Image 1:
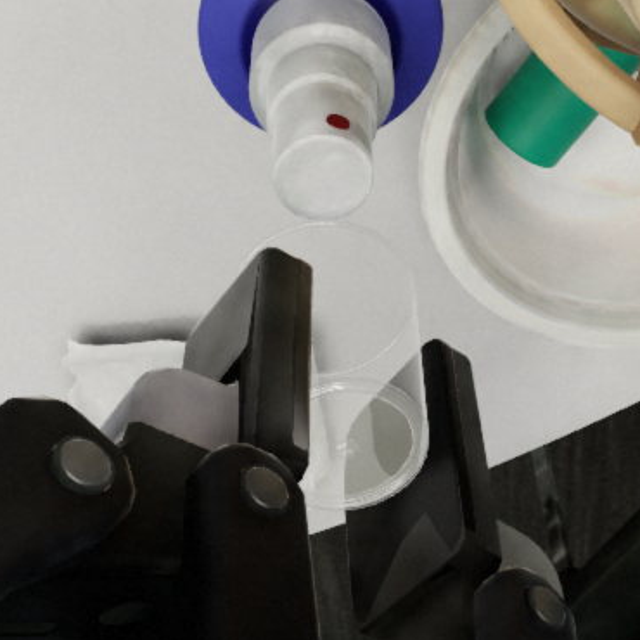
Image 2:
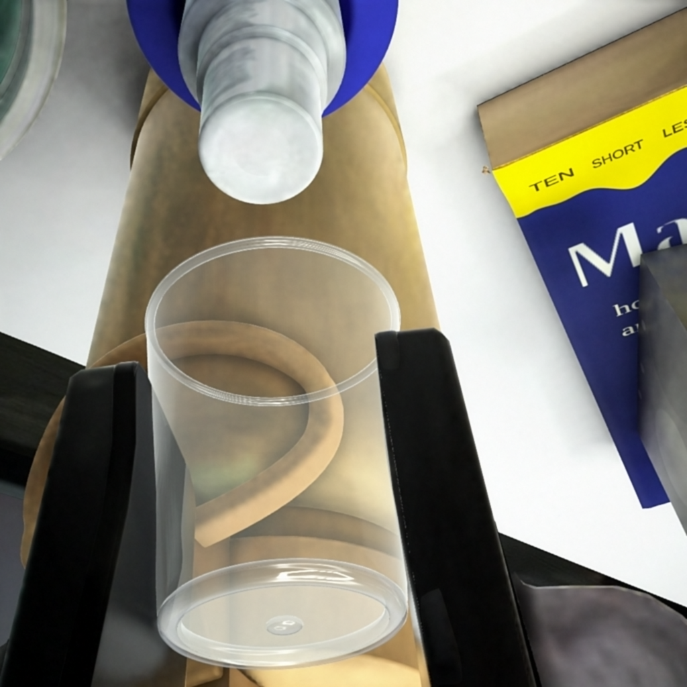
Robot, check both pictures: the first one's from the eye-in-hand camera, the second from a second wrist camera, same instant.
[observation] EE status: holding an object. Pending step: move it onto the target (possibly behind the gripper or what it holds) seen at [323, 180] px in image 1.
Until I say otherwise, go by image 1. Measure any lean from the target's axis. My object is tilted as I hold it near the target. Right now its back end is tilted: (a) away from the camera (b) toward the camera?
b
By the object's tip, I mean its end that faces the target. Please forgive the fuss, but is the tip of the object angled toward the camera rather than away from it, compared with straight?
No
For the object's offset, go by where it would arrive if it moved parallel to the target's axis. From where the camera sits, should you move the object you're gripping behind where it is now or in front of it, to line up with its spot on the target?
Behind
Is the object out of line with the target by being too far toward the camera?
Yes
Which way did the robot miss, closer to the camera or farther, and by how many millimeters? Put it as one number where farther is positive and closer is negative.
-2.0 mm
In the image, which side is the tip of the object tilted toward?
Left
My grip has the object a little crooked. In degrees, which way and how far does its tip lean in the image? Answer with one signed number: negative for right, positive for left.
4°
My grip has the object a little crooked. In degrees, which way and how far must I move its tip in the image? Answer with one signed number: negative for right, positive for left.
-4°
